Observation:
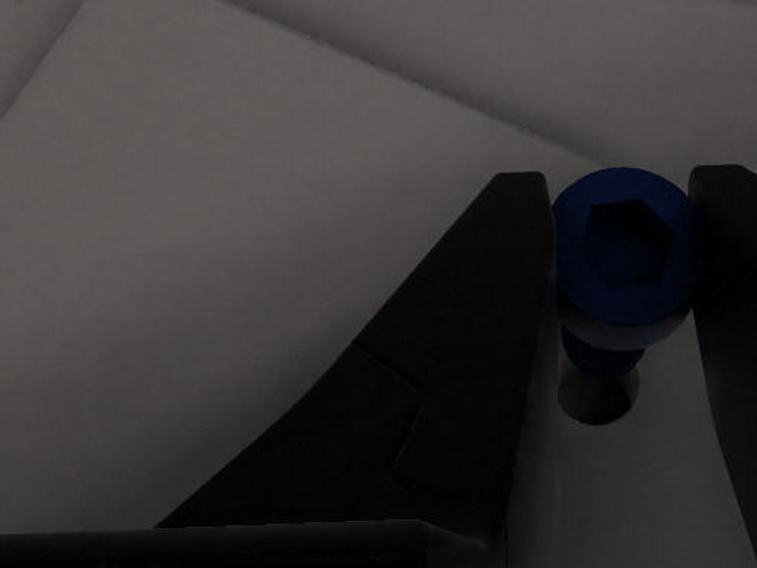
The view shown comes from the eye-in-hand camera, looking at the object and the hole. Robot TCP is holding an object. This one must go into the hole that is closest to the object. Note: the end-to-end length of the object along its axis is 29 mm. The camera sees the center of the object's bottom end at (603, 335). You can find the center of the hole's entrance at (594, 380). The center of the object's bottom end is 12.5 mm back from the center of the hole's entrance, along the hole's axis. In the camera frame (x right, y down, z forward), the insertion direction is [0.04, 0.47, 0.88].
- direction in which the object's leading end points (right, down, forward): [0.02, 0.46, 0.89]
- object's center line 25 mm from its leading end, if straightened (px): (613, 253)
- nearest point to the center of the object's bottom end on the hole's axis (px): (598, 350)
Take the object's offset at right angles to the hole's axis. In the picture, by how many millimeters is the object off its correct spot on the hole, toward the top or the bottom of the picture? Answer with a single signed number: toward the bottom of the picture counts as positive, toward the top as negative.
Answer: -1.5 mm
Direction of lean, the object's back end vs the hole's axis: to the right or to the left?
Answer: right
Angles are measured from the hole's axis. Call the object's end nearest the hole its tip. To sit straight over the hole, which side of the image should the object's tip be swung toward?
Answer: Right
